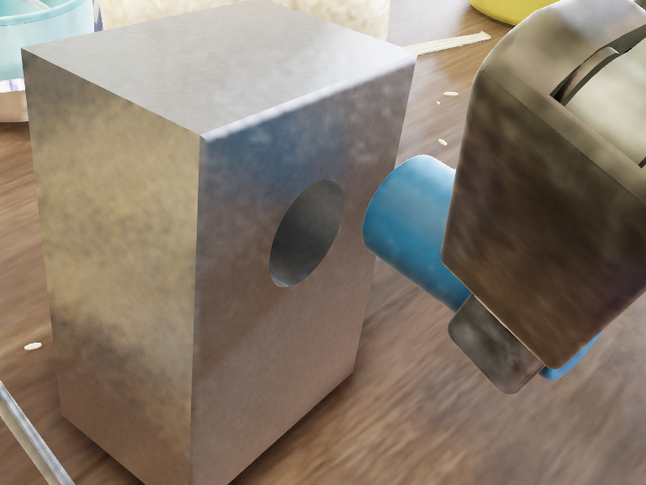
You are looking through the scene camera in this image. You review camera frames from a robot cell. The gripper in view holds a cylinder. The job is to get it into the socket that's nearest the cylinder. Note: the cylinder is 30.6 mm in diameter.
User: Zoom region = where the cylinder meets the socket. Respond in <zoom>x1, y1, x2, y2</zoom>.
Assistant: <zoom>210, 0, 580, 370</zoom>
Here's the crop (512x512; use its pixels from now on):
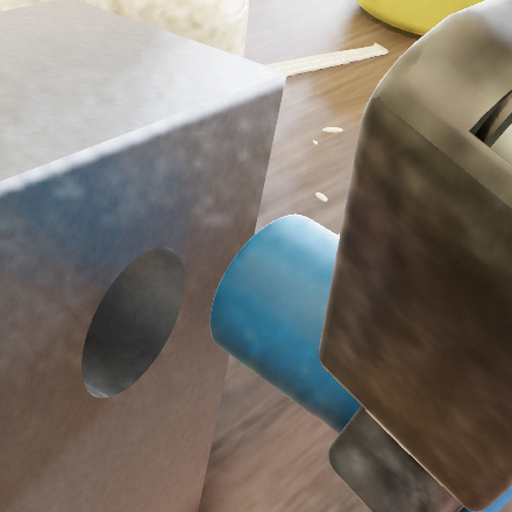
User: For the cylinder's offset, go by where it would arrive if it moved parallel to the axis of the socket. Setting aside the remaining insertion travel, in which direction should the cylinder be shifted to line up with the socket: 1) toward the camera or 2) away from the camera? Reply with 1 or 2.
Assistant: 1
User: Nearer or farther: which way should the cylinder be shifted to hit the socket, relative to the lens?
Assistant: Nearer
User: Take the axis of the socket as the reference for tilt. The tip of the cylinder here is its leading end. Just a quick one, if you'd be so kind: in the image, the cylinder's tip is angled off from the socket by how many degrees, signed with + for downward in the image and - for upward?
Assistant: -8.0°
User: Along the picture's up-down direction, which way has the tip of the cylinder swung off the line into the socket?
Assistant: Upward
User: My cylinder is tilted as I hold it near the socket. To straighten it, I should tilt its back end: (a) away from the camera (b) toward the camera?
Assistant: a
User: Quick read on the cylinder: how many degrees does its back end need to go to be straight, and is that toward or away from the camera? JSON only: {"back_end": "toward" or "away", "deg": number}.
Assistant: {"back_end": "away", "deg": 5.5}
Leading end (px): [261, 282]
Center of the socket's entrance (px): [135, 324]
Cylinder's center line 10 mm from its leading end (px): [300, 307]
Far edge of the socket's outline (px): [169, 337]
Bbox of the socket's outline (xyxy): [81, 247, 184, 397]
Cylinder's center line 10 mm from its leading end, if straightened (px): [305, 302]
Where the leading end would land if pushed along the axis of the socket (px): [199, 253]
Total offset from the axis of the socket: 21.6 mm
